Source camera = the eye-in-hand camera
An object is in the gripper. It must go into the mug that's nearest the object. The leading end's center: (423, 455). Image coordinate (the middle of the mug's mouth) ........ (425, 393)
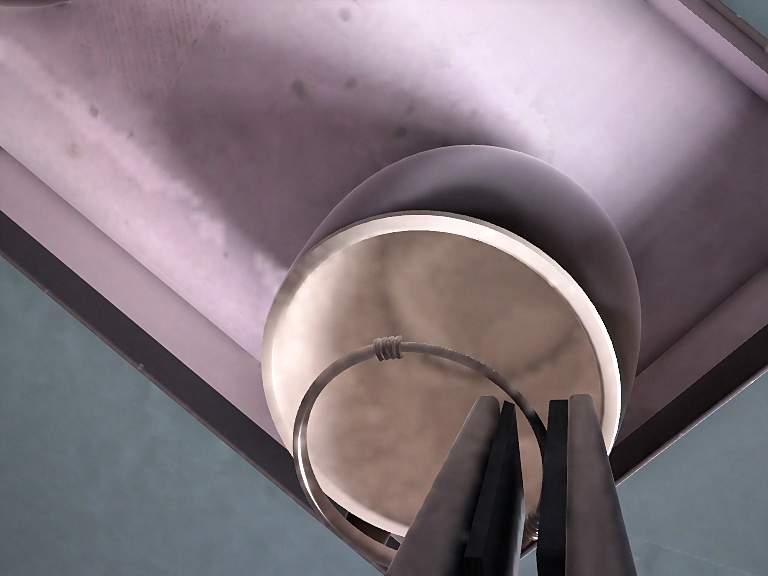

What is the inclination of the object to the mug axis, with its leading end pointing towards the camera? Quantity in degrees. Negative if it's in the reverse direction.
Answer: +1
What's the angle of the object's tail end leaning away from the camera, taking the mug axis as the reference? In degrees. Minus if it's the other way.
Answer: +1
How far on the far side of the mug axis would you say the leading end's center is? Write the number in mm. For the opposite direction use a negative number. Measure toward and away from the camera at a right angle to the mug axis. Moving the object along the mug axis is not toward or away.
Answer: +6
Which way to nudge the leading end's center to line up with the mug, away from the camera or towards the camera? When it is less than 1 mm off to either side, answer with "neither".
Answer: Towards
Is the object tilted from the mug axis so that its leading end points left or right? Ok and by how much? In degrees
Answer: 1° left
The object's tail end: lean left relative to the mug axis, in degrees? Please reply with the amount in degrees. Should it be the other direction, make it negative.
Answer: -1
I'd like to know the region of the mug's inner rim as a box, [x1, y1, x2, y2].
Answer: [274, 228, 602, 534]
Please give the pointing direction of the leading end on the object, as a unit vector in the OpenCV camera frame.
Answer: [0.27, -0.33, 0.91]
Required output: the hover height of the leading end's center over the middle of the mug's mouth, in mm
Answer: 11
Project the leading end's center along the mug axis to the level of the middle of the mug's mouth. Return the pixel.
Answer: (435, 425)
